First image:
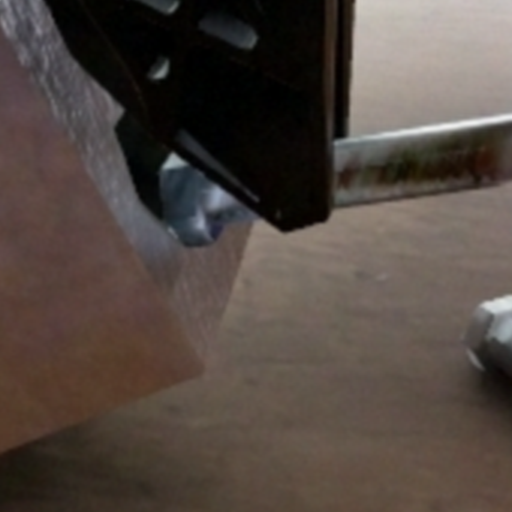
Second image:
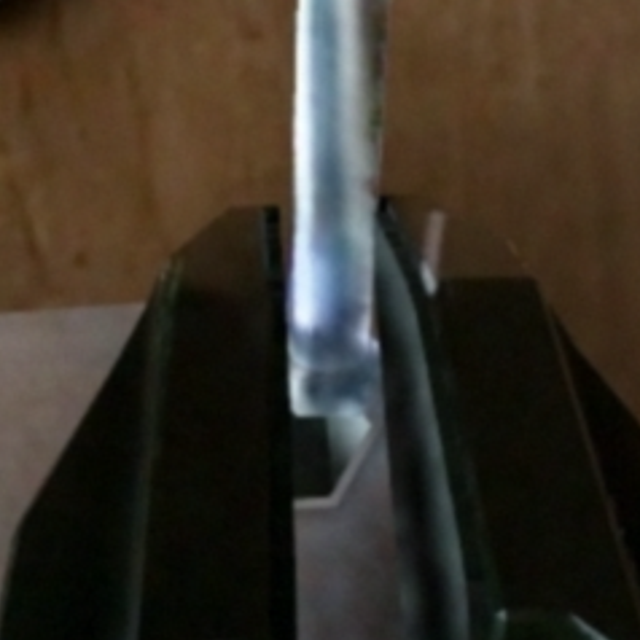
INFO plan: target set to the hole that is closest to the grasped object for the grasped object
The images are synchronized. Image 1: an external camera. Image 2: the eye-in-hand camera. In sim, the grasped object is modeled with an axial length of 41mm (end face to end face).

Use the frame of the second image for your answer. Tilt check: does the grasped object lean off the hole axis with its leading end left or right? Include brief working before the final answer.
Leading end at [325, 385]
30 mm back along its center line: [341, 91]
If it were straight, that would be at [303, 130]
The difference has a component of 45.2 px right
At about 12.09 px/mm, that's 45.2 / 12.09 = 3.7 mm
Its tail end leans asin(3.7 / 30) = 7° that way, so its leading end points left
So: Left
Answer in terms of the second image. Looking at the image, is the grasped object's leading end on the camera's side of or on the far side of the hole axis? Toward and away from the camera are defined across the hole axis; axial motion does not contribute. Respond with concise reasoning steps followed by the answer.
The second image: leading end at [325, 385], hole at [280, 431]
The first image: leading end at [177, 198], hole at [154, 169]
Let g be the gap along the axis, d the offset away from the second image's camera, and s the offset to the right in the second image
s ≈ 4.7 mm
In the second image it looks 3.6 mm out along the axis: 0.64 g + 0.77 d - 0.02 s = 3.6
In the first image it looks 1.1 mm out along the axis: 0.93 g + 0.13 d - 0.34 s = 1.1
Solving: g = 2.5 mm, d = 2.7 mm
So: Far side
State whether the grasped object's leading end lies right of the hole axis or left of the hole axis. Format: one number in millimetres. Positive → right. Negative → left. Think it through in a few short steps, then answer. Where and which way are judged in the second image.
Leading end at [325, 385], hole at [280, 431]
Gap along the axis ≈ 2.6 mm
Pushed straight in, it lands at [327, 404]
Its miss has a component of 49.8 px right
Scale that way ≈ 10.51 px/mm
Offset = 49.8 / 10.51 = 4.7 mm
So: 4.7
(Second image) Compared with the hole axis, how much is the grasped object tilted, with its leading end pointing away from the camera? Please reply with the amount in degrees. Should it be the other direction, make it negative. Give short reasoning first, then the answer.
If it were straight, the grasped object would be seen about 42° from end-on
It's seen about 55° from end-on
Its tail end leans 55 - 42 = 13° away from the camera, so its leading end points towards the camera
So: -13
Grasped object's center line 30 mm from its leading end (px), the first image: [430, 161]
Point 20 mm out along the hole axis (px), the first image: [304, 103]
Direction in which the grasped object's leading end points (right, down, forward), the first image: [-0.92, 0.12, 0.38]
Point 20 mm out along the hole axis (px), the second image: [260, 274]
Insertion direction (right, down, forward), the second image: [0.08, 0.81, 0.58]
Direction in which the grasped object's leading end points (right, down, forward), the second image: [-0.03, 0.92, 0.39]
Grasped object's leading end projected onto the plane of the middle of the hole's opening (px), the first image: [158, 206]
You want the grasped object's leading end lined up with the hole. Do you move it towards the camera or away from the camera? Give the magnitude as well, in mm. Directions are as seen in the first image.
Away, 3.5 mm
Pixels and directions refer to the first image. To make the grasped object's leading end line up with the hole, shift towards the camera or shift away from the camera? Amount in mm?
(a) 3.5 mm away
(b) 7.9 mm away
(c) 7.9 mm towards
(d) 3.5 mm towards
a
